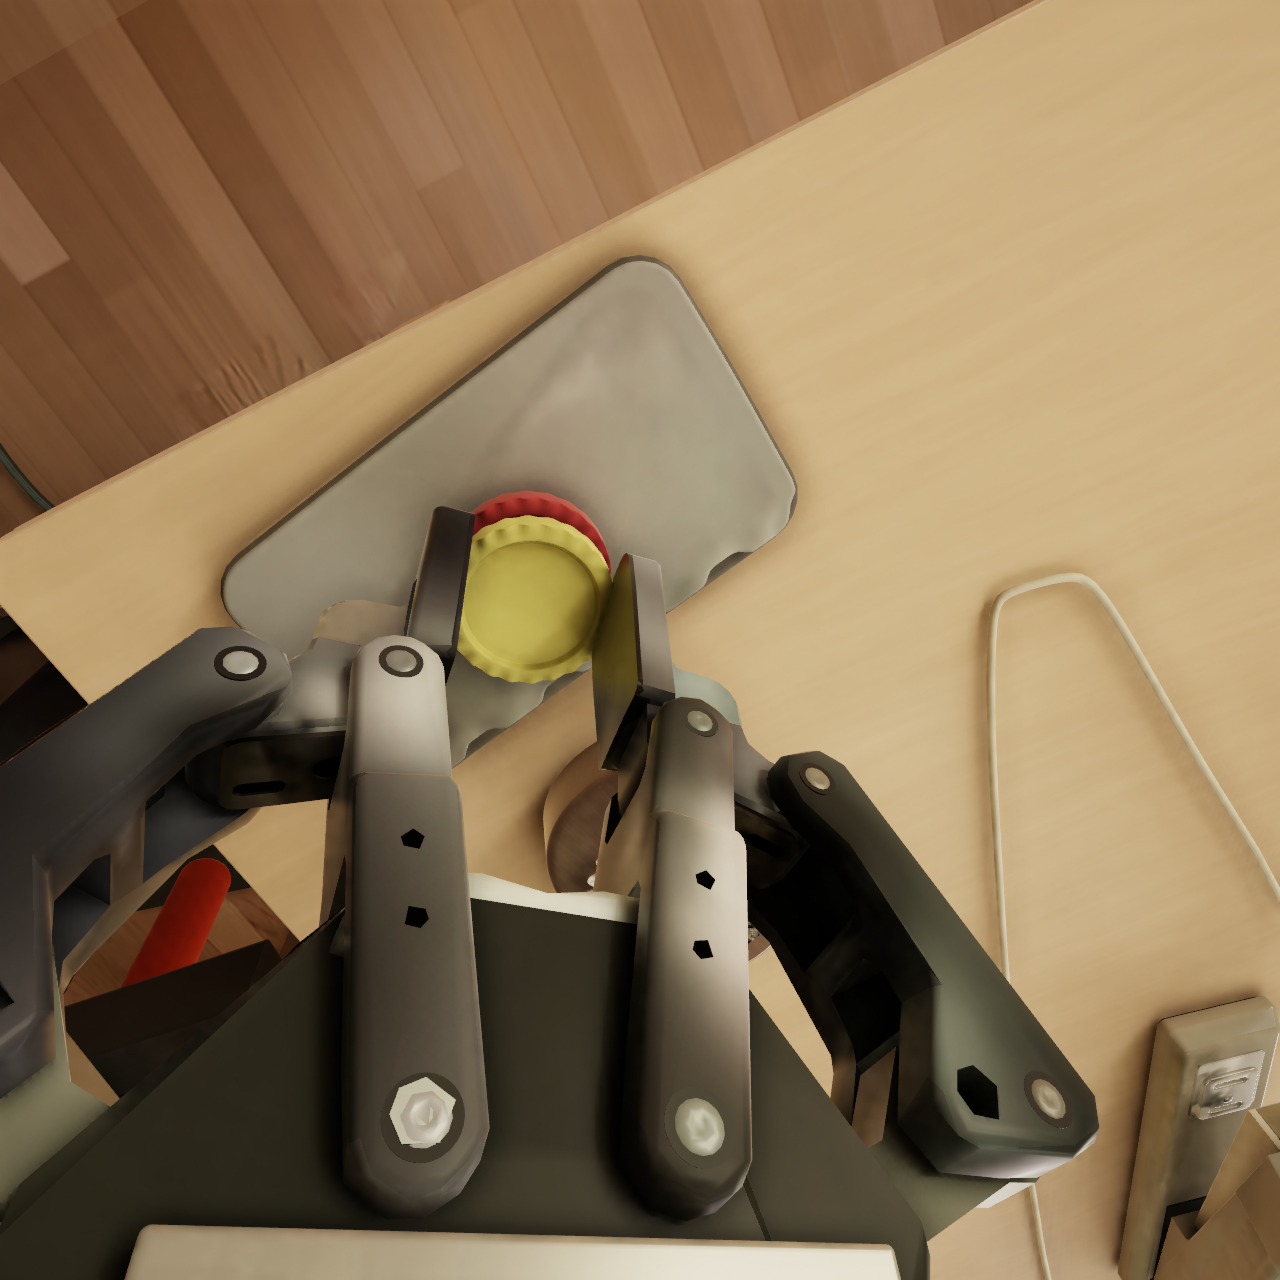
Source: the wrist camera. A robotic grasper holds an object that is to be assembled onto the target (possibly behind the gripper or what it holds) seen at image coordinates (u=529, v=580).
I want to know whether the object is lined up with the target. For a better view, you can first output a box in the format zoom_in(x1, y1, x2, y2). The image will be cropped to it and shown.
zoom_in(390, 440, 750, 800)
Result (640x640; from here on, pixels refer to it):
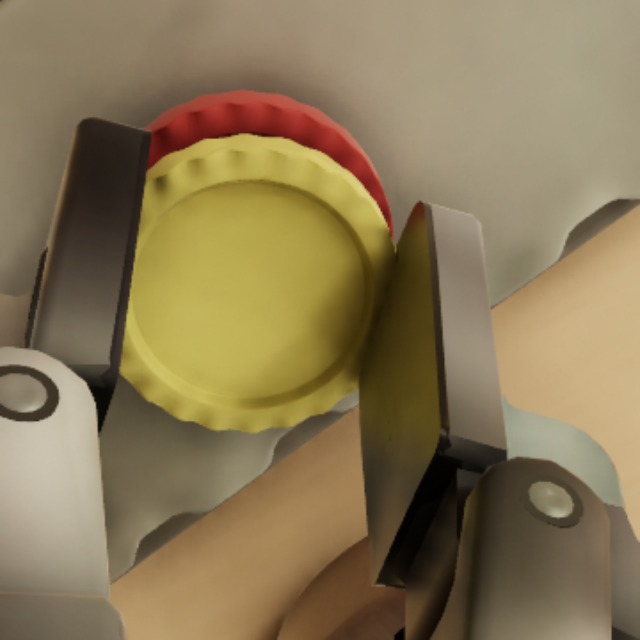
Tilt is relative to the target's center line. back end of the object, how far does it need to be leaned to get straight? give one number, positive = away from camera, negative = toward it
-1.6°
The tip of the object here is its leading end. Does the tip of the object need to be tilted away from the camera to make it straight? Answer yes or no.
yes
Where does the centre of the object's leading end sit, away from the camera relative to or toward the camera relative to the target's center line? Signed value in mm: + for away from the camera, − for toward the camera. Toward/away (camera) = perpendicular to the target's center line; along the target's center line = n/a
2.4
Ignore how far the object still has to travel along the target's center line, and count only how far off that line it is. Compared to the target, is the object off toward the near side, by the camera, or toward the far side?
Toward the far side, 2.4 mm.
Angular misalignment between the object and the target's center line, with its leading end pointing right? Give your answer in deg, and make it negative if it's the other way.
-0.9
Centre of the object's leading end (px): (247, 276)
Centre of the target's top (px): (247, 249)
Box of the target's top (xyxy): [95, 104, 395, 385]
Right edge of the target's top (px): (395, 236)
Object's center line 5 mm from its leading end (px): (249, 294)
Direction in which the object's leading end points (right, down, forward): [-0.17, -0.42, 0.89]
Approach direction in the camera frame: [-0.15, -0.40, 0.90]
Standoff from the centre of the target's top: 1.7 mm
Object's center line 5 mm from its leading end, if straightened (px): (248, 293)
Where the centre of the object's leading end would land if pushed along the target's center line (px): (246, 271)
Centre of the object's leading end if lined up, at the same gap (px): (247, 255)
